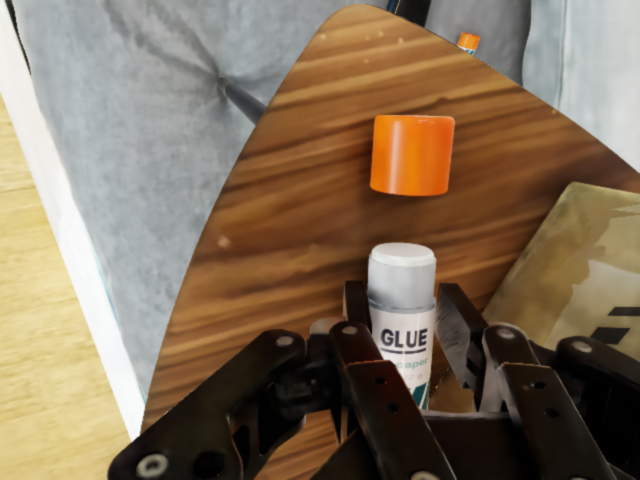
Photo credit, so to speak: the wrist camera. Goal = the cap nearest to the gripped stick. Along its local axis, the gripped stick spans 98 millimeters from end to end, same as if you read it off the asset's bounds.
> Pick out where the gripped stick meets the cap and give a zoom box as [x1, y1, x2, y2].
[280, 150, 540, 410]
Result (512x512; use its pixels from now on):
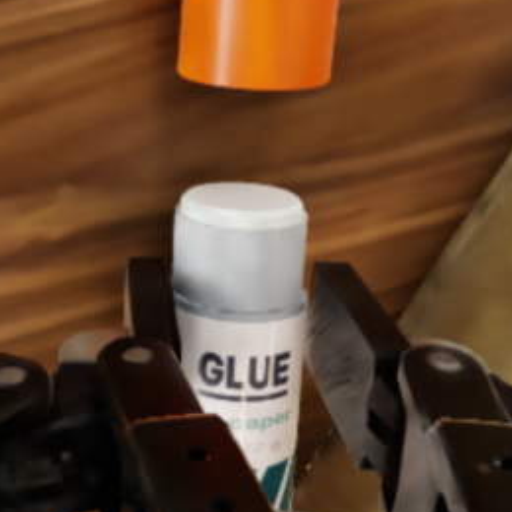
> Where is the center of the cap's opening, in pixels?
(252, 75)
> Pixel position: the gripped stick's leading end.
(241, 194)
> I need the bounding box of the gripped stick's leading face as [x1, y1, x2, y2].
[181, 180, 303, 211]
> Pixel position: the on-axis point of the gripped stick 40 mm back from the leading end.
(230, 390)
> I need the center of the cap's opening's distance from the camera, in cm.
16.1 cm
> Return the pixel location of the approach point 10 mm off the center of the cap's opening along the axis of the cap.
(248, 129)
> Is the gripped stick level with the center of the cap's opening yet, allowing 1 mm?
No
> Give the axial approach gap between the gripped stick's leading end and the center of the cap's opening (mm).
21.8 mm
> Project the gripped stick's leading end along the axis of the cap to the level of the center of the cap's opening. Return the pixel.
(251, 78)
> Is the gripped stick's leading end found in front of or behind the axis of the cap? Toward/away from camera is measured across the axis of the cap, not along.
In front
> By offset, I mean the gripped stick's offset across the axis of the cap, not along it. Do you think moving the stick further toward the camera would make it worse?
Yes
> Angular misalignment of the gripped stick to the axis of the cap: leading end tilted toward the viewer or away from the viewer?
Away
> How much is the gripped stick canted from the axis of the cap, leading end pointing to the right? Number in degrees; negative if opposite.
-1
